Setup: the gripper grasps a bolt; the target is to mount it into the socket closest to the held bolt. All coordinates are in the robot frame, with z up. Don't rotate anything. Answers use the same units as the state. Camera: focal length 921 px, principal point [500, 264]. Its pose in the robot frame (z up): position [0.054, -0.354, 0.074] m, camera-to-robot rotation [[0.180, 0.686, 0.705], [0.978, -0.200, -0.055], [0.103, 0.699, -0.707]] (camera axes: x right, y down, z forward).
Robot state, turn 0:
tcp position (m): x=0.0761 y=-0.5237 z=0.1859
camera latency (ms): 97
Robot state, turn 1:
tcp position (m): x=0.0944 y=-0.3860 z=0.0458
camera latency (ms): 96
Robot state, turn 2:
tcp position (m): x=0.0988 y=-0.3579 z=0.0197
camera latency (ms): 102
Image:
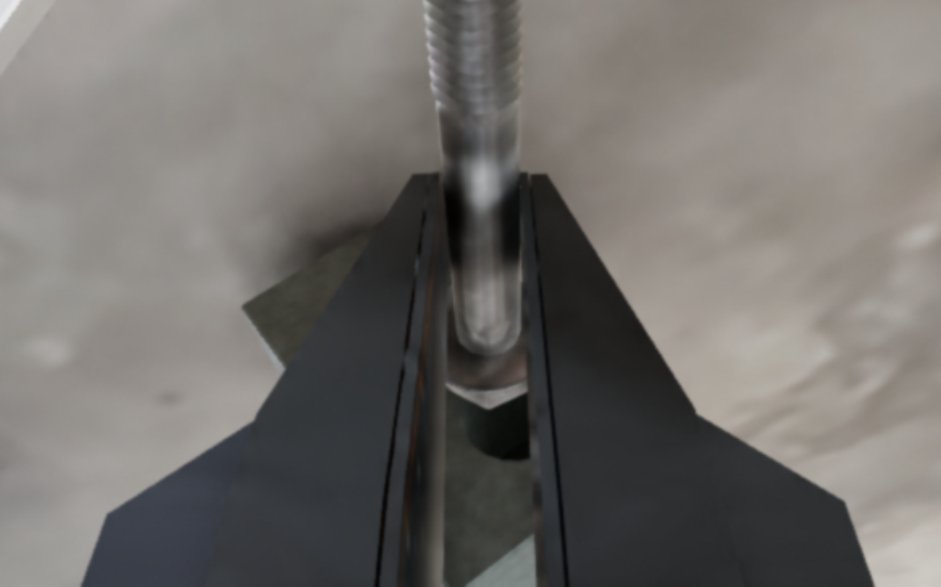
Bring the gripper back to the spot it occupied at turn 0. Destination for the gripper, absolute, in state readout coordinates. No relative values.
x=0.0761 y=-0.5237 z=0.1859

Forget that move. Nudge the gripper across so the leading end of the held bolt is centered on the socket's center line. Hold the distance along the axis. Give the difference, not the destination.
x=0.0000 y=0.0007 z=-0.0087

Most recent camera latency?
102 ms
